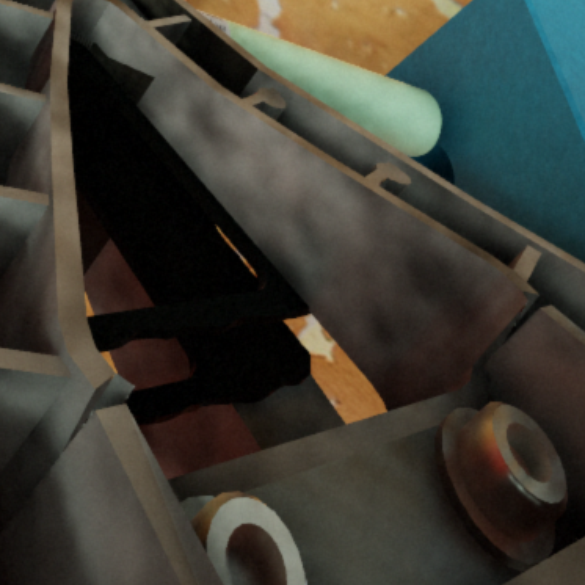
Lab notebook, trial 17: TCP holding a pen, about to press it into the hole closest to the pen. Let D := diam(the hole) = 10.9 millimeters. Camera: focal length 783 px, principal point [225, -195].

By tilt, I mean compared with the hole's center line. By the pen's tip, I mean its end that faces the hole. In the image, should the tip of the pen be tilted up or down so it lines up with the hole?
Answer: up
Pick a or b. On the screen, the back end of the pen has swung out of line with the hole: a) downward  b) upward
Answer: b
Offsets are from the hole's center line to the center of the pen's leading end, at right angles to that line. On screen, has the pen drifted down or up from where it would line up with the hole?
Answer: Up
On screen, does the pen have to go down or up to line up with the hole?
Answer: Down
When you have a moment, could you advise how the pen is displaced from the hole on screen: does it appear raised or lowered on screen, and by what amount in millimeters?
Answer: Raised, 8 mm
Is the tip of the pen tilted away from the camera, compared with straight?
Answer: Yes
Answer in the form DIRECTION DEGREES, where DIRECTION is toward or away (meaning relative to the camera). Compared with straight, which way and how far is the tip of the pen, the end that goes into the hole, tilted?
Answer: away 2
